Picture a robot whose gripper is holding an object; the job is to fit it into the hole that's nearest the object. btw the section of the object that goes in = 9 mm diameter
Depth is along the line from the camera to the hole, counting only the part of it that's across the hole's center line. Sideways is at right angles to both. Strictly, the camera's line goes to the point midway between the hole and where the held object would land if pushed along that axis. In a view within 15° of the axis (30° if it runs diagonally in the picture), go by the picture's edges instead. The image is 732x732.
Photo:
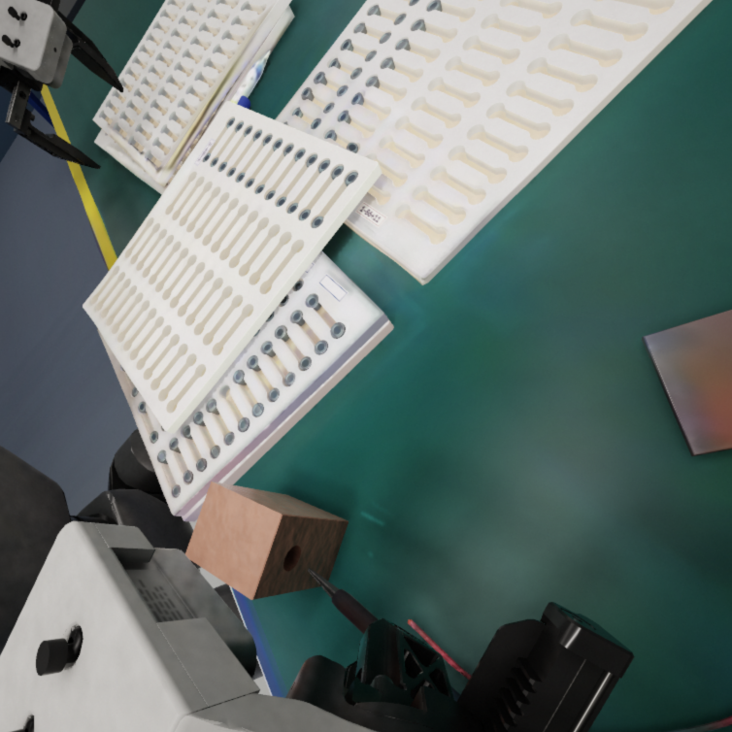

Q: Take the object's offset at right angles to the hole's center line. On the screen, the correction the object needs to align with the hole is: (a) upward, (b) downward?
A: (a) upward
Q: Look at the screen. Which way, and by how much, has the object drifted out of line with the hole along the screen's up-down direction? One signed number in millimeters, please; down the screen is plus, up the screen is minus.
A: +1 mm
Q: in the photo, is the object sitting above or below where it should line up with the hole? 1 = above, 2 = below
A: 2
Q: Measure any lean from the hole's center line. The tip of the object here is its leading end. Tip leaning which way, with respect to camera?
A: Away from the camera.
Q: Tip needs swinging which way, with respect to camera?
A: Toward the camera.
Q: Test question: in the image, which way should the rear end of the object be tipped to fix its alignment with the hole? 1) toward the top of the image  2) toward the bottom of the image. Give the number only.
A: 1
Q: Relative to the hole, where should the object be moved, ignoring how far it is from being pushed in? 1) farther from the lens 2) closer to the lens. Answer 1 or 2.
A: 2
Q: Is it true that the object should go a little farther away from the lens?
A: No
